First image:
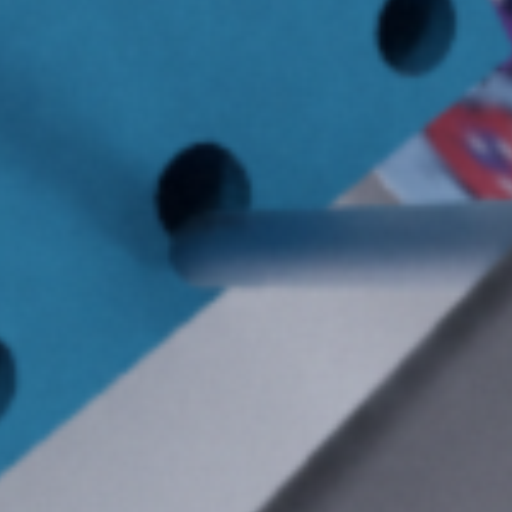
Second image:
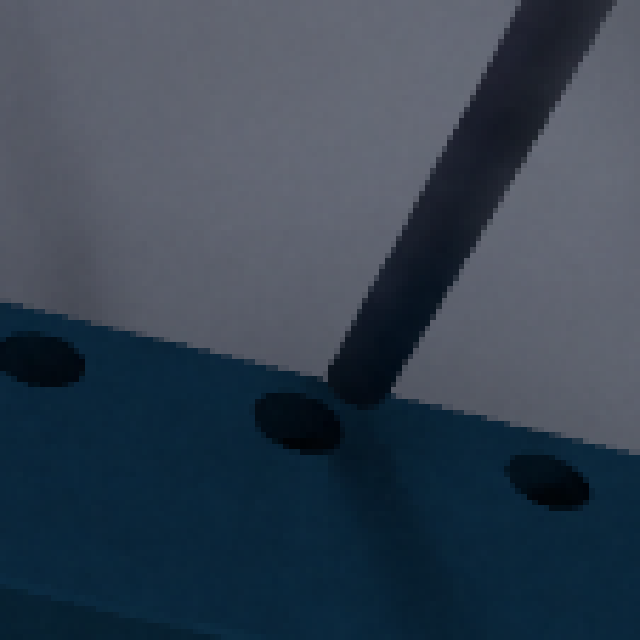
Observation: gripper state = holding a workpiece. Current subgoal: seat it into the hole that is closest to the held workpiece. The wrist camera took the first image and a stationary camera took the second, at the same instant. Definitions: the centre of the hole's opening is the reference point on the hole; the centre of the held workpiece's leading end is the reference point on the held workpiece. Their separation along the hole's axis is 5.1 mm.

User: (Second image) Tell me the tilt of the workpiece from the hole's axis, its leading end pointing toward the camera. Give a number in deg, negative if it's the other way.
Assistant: -19.0
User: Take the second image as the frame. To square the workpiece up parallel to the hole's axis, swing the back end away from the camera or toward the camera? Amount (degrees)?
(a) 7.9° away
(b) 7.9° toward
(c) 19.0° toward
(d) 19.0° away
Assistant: d
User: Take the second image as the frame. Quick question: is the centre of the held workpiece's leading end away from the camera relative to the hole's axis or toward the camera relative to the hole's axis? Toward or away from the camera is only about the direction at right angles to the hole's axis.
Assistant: away
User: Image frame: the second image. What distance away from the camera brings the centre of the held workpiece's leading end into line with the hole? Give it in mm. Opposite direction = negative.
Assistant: -1.7
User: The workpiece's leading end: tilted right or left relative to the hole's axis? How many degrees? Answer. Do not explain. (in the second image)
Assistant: left, 7.0°
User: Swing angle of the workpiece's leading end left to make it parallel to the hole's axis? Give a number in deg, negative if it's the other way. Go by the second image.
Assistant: -7.0
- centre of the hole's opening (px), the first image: (203, 197)
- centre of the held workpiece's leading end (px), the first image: (204, 250)
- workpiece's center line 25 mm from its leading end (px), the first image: (310, 239)
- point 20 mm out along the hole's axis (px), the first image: (344, 244)
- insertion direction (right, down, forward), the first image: [-0.68, -0.15, 0.72]
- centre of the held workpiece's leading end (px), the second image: (357, 382)
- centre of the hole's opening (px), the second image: (298, 421)
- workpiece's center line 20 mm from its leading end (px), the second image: (434, 251)
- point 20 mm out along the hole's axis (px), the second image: (356, 241)
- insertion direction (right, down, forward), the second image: [-0.23, 0.81, 0.54]
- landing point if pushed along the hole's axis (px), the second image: (342, 425)
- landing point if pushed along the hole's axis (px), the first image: (170, 238)
